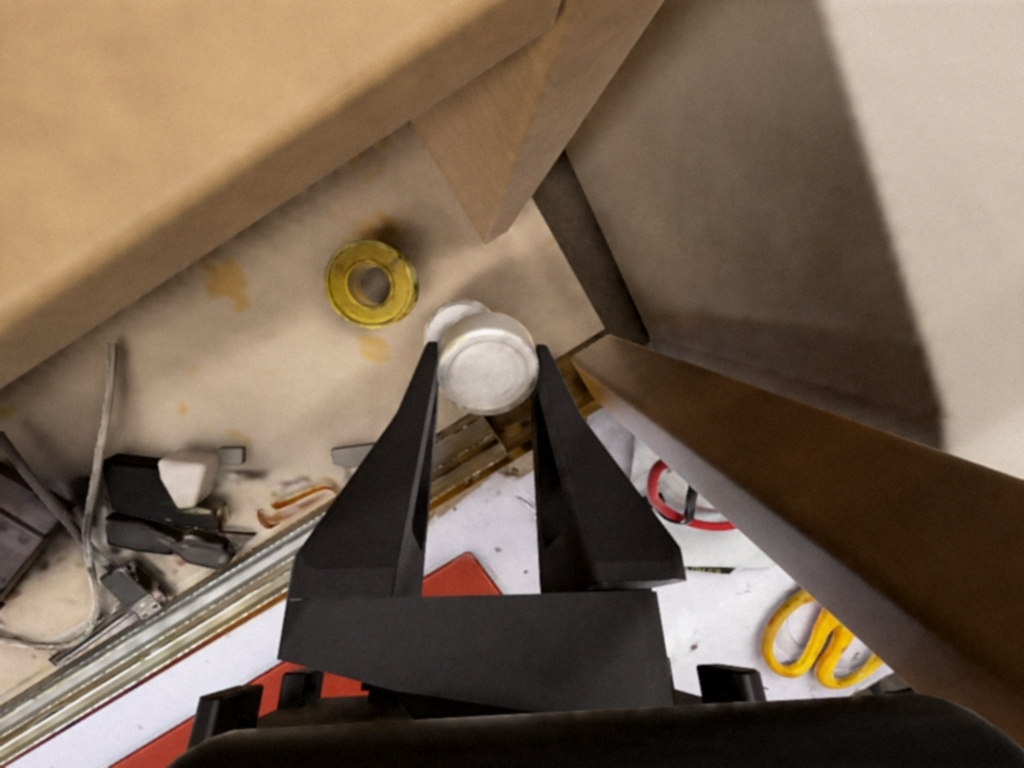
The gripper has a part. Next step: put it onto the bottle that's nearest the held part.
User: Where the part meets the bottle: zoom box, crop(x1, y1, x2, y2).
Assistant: crop(350, 230, 580, 460)
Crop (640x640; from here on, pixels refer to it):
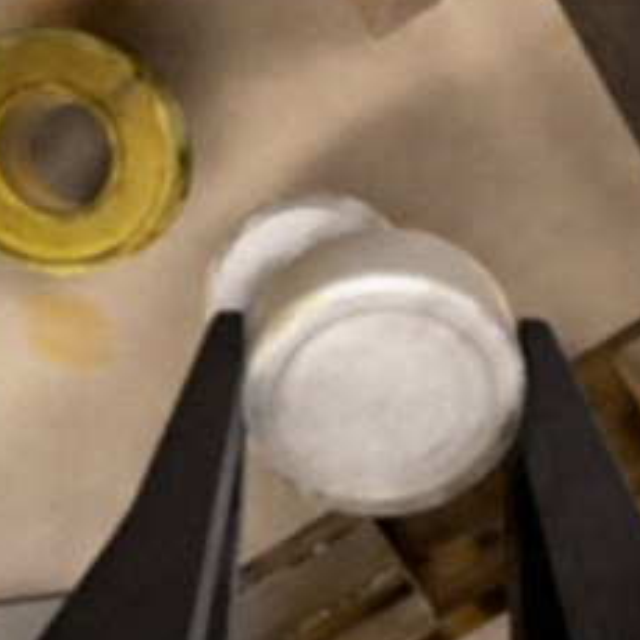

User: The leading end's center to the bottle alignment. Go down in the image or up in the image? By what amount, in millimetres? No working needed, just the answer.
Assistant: 3.7 mm up

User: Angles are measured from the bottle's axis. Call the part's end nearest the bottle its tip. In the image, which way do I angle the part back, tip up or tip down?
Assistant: Tip down

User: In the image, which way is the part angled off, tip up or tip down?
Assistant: Tip up

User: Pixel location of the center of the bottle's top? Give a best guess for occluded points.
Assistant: (311, 310)

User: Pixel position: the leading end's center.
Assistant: (380, 349)

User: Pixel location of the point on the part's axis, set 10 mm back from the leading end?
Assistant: (383, 397)

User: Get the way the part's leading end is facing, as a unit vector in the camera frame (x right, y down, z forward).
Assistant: [-0.07, -0.58, 0.81]

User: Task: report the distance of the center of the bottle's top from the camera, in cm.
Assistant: 15.5 cm

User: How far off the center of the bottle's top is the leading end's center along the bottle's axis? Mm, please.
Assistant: Hard to tell when looking along the axis: roughly 6 to 22 mm. A side view would settle it.

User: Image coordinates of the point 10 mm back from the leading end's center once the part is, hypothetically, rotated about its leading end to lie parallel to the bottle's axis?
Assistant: (384, 363)

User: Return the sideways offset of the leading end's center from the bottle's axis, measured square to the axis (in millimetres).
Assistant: 9.0
